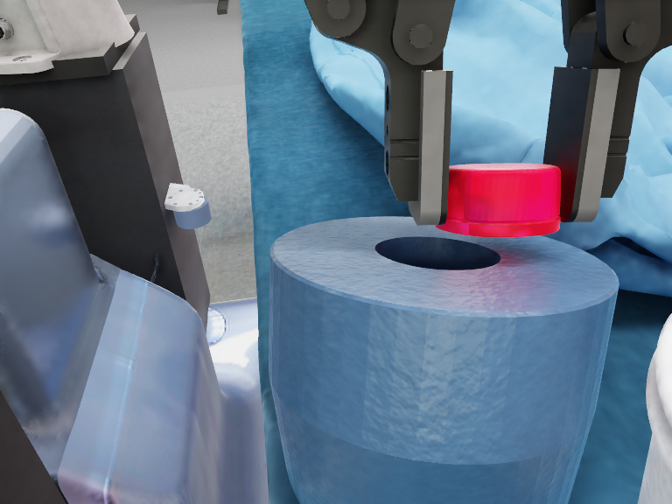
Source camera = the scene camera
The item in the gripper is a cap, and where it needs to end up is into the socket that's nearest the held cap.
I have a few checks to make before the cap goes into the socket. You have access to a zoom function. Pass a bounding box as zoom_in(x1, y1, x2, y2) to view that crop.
zoom_in(280, 60, 640, 420)
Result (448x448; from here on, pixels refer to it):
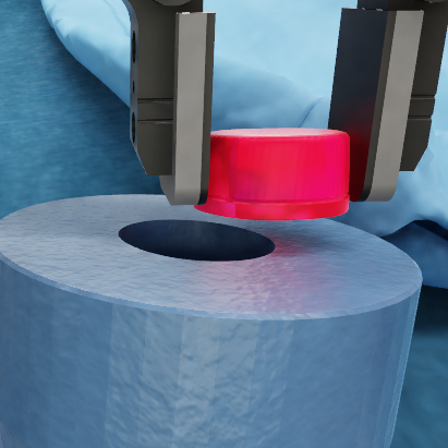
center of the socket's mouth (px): (195,238)
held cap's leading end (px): (268,208)
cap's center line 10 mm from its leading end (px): (270,161)
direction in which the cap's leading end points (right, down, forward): [0.01, 0.98, 0.20]
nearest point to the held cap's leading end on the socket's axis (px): (198,206)
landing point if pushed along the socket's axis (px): (264,239)

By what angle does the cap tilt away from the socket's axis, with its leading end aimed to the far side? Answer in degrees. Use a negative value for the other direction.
-3

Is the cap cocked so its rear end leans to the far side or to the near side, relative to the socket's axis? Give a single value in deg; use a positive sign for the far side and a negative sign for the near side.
3

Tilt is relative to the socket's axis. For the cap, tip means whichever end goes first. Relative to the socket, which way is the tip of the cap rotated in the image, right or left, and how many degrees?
Right, 4 degrees

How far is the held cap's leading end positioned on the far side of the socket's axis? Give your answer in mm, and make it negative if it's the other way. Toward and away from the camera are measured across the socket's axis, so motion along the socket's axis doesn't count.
4.9
